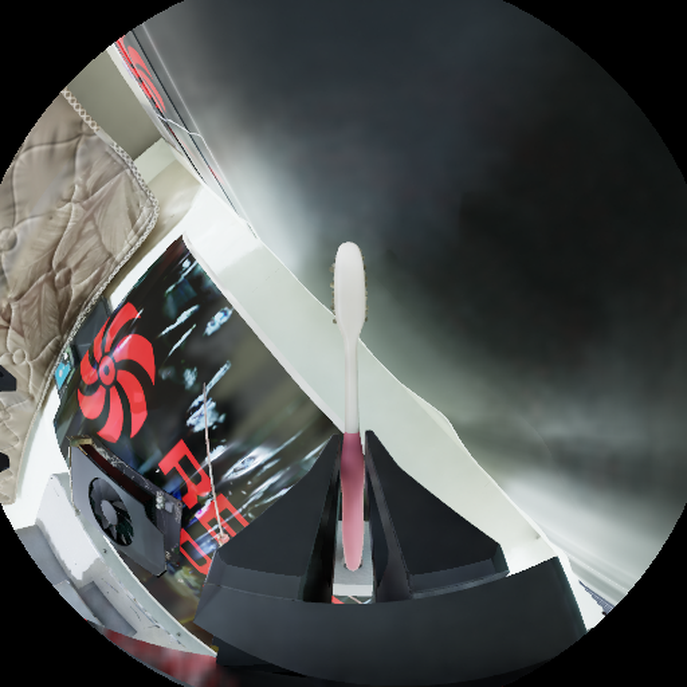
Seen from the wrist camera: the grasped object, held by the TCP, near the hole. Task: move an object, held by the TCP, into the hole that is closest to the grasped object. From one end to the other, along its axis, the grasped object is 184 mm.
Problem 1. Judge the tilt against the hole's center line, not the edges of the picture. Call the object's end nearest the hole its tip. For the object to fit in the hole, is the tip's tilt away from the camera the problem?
No
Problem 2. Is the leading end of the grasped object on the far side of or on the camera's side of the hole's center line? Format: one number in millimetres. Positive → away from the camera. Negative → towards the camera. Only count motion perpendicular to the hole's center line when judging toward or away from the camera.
-7.0
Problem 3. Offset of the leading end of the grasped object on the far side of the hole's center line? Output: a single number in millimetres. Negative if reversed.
-7.0
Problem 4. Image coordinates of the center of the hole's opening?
(352, 561)
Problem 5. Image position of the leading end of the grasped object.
(353, 569)
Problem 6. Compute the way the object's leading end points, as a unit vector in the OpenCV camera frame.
[0.02, 0.98, 0.18]
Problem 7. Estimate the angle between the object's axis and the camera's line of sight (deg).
30
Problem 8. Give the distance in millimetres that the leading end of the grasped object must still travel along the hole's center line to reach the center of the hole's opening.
1.4 mm
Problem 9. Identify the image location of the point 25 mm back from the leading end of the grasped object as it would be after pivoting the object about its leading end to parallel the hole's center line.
(352, 551)
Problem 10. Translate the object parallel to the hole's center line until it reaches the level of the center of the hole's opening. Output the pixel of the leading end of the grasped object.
(353, 570)
